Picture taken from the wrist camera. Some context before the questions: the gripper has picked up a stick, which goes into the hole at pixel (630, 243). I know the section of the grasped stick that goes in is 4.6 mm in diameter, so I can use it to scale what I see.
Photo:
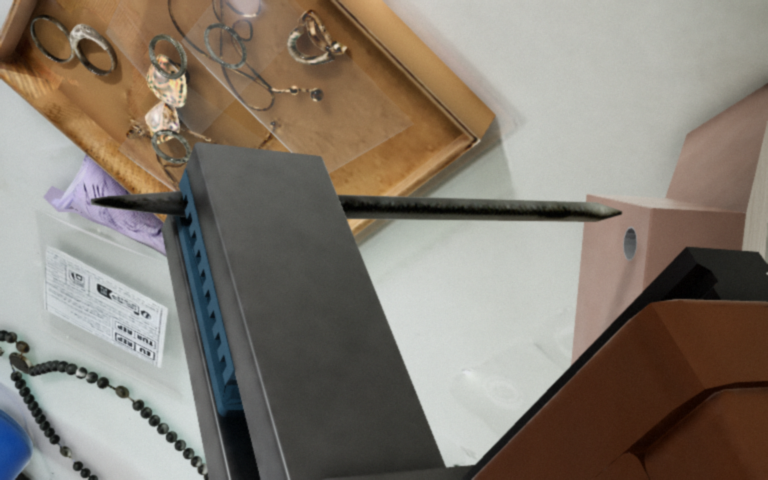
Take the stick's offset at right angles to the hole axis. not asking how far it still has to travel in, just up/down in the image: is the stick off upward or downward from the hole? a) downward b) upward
b
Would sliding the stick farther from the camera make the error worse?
No
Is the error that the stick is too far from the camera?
No
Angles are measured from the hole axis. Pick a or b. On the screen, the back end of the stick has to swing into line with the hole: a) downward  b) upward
b
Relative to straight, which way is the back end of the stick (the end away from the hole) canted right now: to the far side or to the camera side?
Camera side
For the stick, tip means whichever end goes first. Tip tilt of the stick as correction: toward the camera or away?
As correction, the tip should be tilted 26° toward the camera.
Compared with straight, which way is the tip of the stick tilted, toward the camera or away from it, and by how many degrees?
Away from the camera, 26°
